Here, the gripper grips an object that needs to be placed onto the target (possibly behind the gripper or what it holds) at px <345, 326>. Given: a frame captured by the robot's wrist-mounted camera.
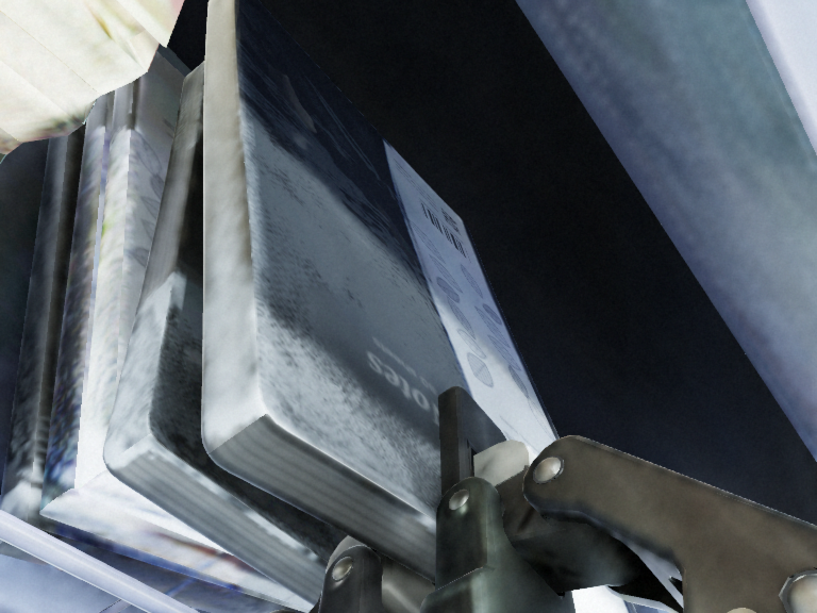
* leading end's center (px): (382, 297)
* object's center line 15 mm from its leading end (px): (421, 269)
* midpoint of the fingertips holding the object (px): (441, 435)
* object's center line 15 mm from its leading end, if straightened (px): (421, 269)
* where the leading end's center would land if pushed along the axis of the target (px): (322, 340)

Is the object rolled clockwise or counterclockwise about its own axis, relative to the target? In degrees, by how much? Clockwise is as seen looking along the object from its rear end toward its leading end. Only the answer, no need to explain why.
counterclockwise, 4°

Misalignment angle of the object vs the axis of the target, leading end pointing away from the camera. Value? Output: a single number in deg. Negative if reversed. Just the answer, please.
0

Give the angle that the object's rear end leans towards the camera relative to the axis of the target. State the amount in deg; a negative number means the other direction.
0

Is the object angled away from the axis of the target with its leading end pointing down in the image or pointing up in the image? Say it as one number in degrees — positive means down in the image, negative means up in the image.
1

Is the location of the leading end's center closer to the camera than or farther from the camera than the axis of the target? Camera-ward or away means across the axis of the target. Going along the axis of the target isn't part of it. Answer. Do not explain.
closer
